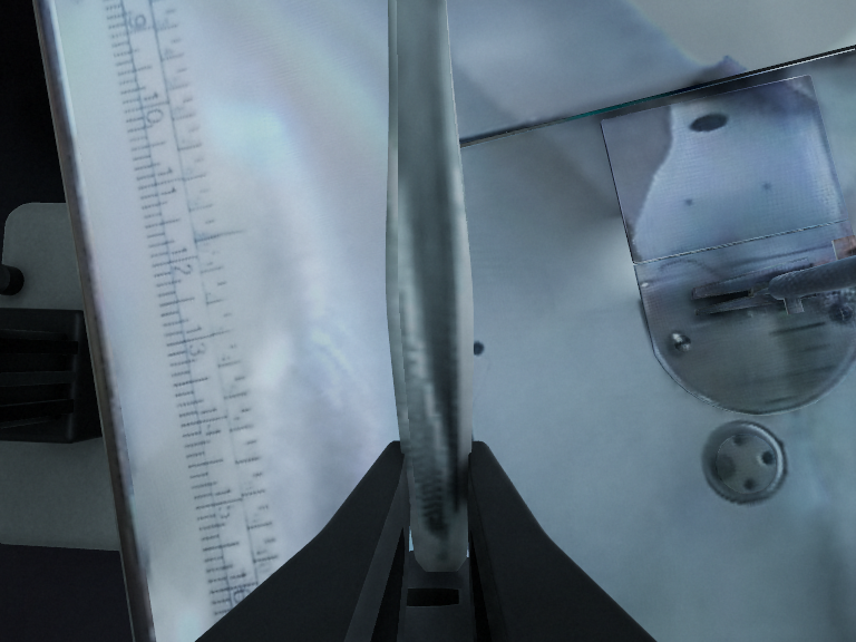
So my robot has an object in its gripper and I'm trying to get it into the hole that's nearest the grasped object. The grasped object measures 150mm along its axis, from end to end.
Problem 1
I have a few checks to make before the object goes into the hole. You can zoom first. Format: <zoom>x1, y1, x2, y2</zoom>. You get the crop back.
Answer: <zoom>330, 352, 620, 642</zoom>
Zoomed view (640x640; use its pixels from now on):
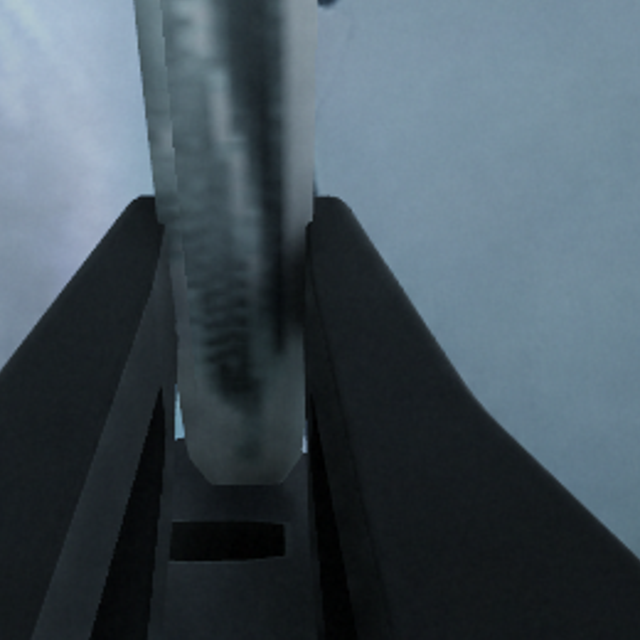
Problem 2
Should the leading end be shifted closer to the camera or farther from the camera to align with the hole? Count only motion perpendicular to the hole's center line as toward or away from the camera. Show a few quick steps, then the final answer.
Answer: Leading end at (245, 467), hole at (218, 540)
Gap along the axis ≈ 3.9 mm
Pushed straight in, it lands at (247, 497)
Its miss has a component of 40.8 px farther from the camera
Scale that way ≈ 8.13 px/mm
Offset = 40.8 / 8.13 = 5.0 mm
So: closer
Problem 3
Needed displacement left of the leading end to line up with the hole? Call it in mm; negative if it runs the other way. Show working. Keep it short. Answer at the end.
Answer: Leading end at (245, 467), hole at (218, 540)
Gap along the axis ≈ 3.9 mm
Pushed straight in, it lands at (247, 497)
Its miss has a component of 31.6 px right
Scale that way ≈ 10.16 px/mm
Offset = 31.6 / 10.16 = 3.1 mm
So: 3.1
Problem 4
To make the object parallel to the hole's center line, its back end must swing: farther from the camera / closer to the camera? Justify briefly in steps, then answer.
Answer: If it were straight, the object would be seen about 45° from end-on
It's seen about 25° from end-on
Its back end leans 45 - 25 = 20° closer to the camera, so its leading end points farther from the camera
So: farther
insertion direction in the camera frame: [0.05, 0.93, 0.37]
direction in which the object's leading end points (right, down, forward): [0.03, 0.74, 0.67]
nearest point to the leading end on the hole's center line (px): (216, 510)
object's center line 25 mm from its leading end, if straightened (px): (234, 258)
